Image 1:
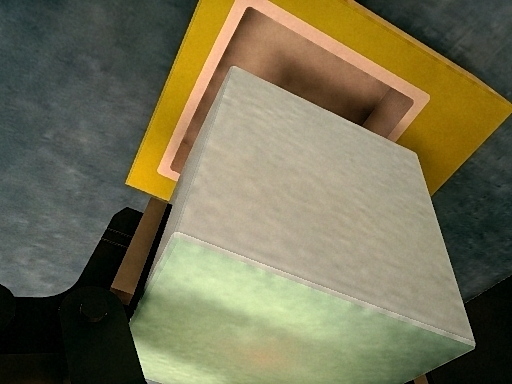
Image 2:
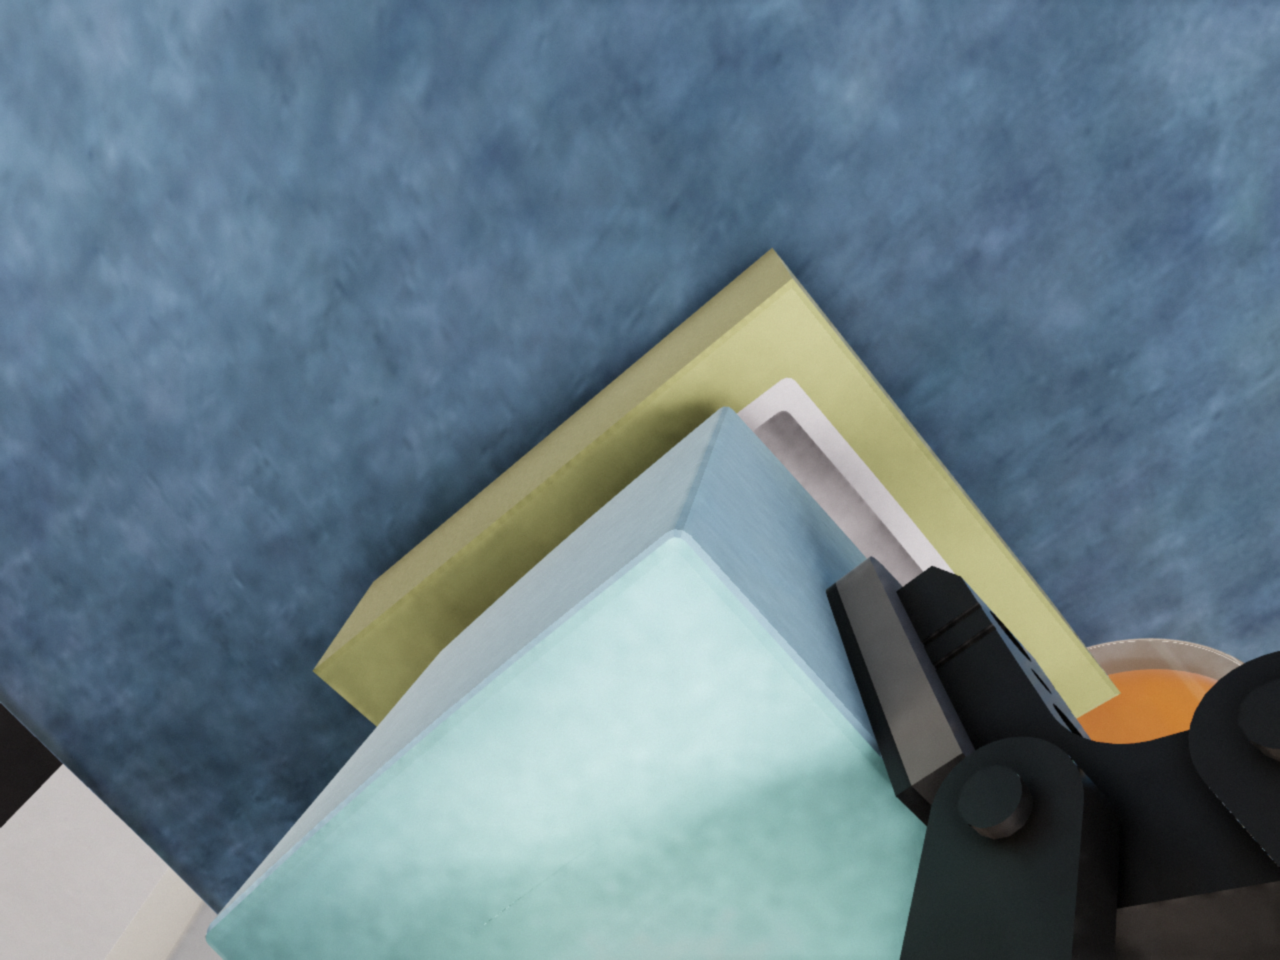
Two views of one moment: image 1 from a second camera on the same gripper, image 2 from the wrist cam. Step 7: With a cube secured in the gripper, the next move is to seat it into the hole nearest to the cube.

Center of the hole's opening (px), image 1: (284, 137)
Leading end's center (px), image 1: (279, 181)
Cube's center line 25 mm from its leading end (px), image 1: (275, 229)
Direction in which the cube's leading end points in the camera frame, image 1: [0.10, -0.67, 0.73]
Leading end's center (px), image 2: (709, 680)
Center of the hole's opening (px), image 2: (750, 655)
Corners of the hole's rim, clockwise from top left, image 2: (490, 630), (784, 404), (1014, 679), (724, 852)
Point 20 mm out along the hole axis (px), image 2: (758, 720)
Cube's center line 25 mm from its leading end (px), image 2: (697, 759)
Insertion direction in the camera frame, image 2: [0.05, -0.38, 0.92]
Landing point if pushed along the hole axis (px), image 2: (707, 628)
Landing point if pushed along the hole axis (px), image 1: (278, 159)
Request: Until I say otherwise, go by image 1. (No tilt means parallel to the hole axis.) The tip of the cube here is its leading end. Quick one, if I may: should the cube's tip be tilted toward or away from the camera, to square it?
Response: Away
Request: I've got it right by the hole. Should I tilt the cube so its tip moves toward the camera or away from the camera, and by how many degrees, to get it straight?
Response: Tip away from the camera, 7°
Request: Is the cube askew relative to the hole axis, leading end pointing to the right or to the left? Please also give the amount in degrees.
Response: 6° right
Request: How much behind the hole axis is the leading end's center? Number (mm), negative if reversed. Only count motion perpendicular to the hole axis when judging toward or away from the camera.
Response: 10.0
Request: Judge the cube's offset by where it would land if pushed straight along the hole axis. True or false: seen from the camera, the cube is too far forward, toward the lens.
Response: False
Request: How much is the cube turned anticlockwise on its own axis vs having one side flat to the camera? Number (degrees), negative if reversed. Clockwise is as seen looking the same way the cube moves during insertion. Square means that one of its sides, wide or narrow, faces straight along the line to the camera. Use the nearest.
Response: -23
